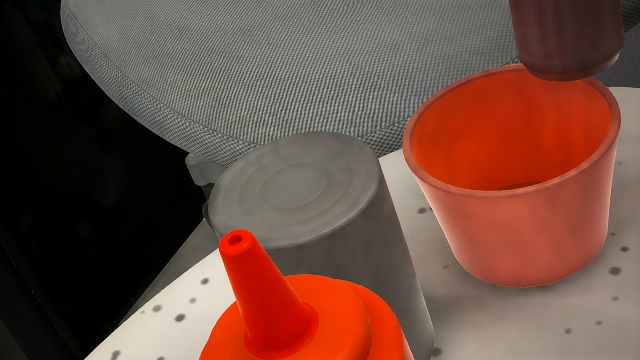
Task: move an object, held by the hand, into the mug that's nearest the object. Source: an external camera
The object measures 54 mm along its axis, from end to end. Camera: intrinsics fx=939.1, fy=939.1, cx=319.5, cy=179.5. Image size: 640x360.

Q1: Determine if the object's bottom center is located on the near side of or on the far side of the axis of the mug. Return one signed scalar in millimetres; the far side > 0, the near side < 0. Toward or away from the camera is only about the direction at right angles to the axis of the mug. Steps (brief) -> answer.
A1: Bottom at (572, 59), mug at (507, 124)
Gap along the axis ≈ 11.1 mm
Pushed straight in, it lands at (576, 93)
Its miss has a component of 19.0 px to the far side
Scale that way ≈ 2.15 px/mm
Offset = 19.0 / 2.15 = 8.8 mm
Answer: 8.8
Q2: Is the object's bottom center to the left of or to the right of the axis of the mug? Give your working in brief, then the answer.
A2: Bottom at (572, 59), mug at (507, 124)
Gap along the axis ≈ 11.1 mm
Pushed straight in, it lands at (576, 93)
Its miss has a component of 72.9 px right
Scale that way ≈ 3.79 px/mm
Offset = 72.9 / 3.79 = 19.2 mm
Answer: Right
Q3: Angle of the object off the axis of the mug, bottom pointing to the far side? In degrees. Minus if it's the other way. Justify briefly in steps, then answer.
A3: If it were straight, the object would be seen about 57° from end-on
It's seen about 62° from end-on
Its top leans 62 - 57 = 5° to the far side, so its bottom points to the near side
Answer: -5
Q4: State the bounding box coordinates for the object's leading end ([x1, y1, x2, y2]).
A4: [524, 37, 620, 82]
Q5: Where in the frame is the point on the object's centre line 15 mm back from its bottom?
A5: (565, 7)
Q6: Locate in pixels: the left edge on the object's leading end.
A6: (524, 67)
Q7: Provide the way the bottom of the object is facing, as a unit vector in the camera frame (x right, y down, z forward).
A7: [0.26, 0.81, 0.52]
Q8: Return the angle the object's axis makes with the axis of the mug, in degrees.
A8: 5°
